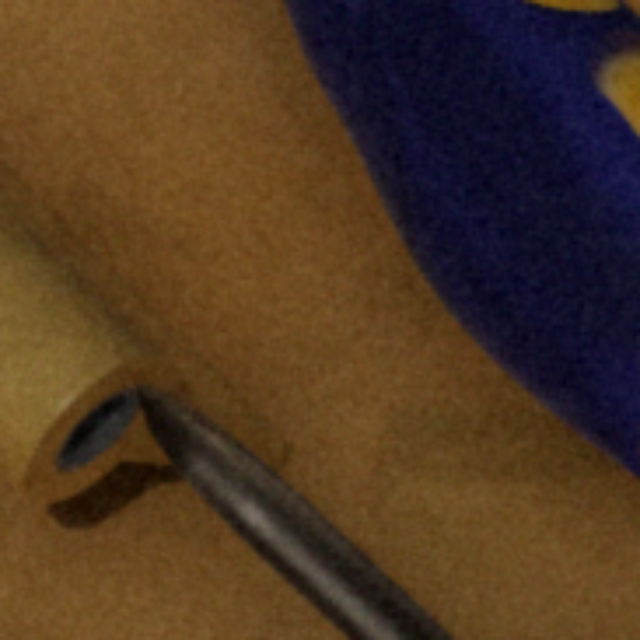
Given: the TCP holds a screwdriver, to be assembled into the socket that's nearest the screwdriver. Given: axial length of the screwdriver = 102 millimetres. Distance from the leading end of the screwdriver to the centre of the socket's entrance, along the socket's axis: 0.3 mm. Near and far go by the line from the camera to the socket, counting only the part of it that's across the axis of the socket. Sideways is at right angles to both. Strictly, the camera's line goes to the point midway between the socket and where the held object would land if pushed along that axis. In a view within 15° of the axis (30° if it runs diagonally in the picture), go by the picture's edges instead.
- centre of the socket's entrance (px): [97, 430]
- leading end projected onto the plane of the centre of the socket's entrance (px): [136, 384]
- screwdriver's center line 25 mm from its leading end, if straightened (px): [348, 593]
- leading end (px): [139, 386]
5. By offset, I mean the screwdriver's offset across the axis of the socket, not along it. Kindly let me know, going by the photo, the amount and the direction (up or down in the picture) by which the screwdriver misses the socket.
Up, 5 mm
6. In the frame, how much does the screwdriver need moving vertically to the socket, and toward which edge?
5 mm, toward the bottom edge
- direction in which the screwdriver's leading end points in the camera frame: [-0.65, -0.63, 0.42]
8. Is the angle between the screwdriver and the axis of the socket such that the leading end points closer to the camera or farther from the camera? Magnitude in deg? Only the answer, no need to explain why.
farther, 1°
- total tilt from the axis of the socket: 1°
